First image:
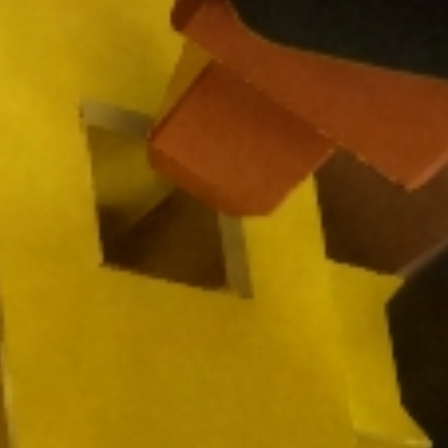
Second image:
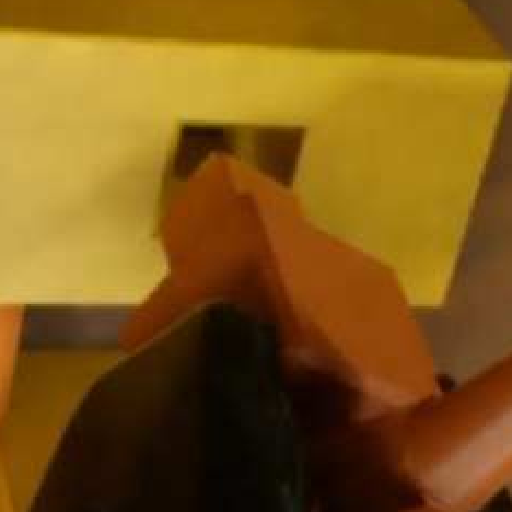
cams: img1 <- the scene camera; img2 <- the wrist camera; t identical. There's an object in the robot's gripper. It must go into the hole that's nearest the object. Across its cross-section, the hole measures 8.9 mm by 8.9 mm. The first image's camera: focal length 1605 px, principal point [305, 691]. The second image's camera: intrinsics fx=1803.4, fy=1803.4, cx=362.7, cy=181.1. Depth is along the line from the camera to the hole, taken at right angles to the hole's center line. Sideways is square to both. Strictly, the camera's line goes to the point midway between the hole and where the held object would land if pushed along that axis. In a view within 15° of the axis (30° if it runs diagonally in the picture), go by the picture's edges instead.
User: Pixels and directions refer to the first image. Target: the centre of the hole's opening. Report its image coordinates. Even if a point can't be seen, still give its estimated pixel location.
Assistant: [167, 199]
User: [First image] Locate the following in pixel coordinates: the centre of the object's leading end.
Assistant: [200, 160]
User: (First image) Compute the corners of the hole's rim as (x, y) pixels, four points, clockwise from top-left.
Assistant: [86, 106], [224, 145], [244, 289], [105, 259]
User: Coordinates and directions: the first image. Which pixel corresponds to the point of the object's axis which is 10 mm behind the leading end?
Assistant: [291, 56]
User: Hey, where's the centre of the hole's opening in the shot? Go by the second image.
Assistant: [228, 182]
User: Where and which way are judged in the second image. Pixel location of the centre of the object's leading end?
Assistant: [220, 188]
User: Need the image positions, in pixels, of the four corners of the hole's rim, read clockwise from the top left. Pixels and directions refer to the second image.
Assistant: [180, 126], [298, 132], [273, 234], [158, 232]
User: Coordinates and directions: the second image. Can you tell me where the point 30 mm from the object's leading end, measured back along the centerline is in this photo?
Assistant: [312, 466]
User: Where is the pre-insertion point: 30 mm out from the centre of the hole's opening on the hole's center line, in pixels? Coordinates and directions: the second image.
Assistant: [344, 421]
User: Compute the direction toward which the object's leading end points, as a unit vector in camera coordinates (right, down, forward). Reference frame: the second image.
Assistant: [-0.26, -0.60, 0.76]
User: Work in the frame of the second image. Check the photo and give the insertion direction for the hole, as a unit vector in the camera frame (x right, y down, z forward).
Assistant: [-0.31, -0.52, 0.79]
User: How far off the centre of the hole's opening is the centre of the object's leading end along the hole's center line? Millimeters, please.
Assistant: 2.4 mm
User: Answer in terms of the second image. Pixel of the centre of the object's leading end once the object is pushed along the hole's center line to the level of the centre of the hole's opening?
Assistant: [212, 171]
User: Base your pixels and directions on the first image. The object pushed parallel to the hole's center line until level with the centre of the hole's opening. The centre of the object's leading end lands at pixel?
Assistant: [177, 180]
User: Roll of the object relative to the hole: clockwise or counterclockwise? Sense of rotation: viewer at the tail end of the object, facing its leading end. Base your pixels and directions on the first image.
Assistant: clockwise
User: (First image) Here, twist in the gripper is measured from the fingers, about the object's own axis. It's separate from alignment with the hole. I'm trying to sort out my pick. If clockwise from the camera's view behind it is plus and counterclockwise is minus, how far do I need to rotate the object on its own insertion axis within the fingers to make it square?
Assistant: -5.6°
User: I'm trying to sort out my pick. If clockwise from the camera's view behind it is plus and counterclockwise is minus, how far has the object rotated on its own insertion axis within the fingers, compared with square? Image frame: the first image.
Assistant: 5.6°
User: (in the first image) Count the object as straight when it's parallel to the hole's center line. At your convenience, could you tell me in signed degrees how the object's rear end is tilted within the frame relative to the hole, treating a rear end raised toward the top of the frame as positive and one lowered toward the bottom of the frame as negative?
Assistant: +5.1°
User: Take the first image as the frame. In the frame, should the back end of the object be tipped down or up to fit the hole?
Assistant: down
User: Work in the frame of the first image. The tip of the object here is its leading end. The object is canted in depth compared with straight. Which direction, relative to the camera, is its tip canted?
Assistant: Away from the camera
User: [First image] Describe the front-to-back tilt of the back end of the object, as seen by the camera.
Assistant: Leaning toward the camera
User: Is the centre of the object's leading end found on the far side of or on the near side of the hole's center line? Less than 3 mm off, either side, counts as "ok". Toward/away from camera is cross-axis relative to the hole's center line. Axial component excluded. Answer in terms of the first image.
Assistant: ok
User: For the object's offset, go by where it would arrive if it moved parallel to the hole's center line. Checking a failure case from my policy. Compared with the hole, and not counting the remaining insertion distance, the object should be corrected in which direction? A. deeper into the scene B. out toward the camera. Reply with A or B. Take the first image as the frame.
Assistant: B
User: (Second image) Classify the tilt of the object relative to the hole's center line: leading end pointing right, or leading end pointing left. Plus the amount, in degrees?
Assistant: right, 4.6 degrees
